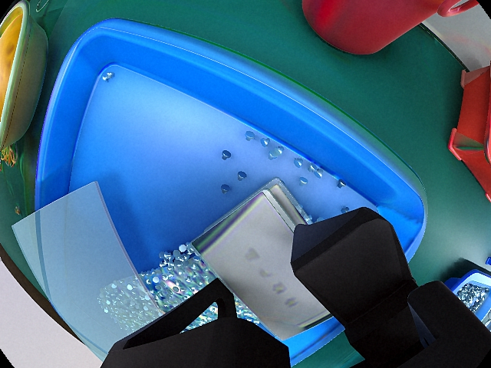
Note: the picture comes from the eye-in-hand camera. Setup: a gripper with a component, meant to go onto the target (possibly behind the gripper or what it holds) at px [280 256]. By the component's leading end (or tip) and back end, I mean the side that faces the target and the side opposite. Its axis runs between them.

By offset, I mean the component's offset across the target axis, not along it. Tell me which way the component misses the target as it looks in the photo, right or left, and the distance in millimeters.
Left, 4.0 millimeters
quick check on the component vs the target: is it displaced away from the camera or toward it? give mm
away from the camera, 3.0 mm
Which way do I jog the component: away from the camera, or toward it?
toward
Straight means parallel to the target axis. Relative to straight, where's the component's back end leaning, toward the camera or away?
It's leaning toward the camera.
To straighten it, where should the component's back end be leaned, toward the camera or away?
It should be leaned away from the camera.
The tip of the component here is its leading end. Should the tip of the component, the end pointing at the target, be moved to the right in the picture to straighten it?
No
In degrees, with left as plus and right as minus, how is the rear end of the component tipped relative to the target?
+3°
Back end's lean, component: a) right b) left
b
